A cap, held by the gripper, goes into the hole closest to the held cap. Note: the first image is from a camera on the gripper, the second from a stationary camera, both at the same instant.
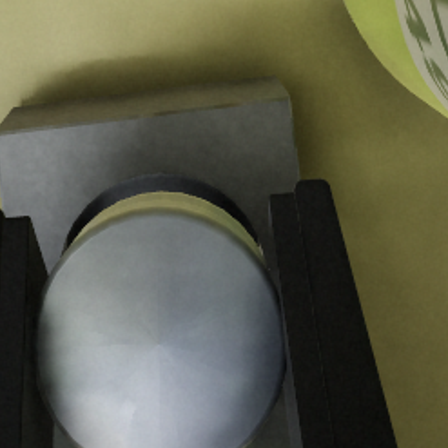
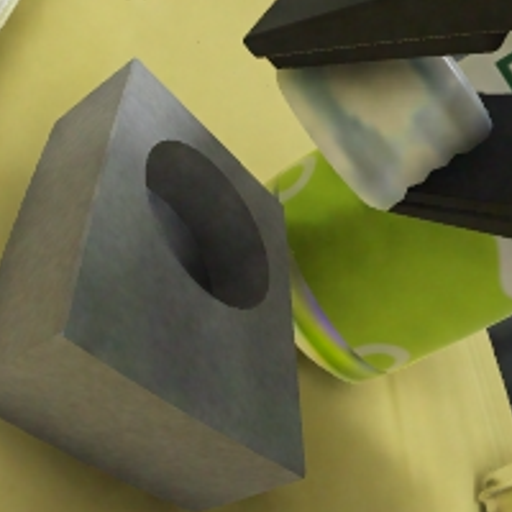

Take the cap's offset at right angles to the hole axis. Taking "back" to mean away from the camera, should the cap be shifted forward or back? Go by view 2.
forward

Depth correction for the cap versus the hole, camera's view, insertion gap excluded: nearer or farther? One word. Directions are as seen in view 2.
nearer

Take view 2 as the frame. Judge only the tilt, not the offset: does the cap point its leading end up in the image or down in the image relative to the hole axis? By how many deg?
5.2 degrees down

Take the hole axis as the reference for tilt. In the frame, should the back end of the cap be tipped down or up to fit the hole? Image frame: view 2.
down

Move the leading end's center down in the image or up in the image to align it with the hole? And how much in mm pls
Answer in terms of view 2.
1.5 mm down

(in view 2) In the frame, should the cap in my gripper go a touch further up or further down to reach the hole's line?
down

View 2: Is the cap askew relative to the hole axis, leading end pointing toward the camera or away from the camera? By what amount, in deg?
7.2 degrees toward

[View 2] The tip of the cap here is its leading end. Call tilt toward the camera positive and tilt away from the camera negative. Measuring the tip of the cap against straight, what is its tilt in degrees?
+7.2°
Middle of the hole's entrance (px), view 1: (162, 278)
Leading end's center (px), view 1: (164, 305)
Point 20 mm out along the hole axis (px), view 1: (162, 327)
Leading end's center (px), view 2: (326, 140)
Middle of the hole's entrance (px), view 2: (212, 221)
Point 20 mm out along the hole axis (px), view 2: (311, 161)
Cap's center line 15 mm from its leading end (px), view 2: (402, 84)
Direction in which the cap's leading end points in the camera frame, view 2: [-0.79, 0.58, 0.20]
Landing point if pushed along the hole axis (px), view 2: (215, 209)
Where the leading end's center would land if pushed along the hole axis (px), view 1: (164, 251)

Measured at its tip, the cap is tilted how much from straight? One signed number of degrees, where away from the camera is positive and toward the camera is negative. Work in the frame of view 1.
+8.7°
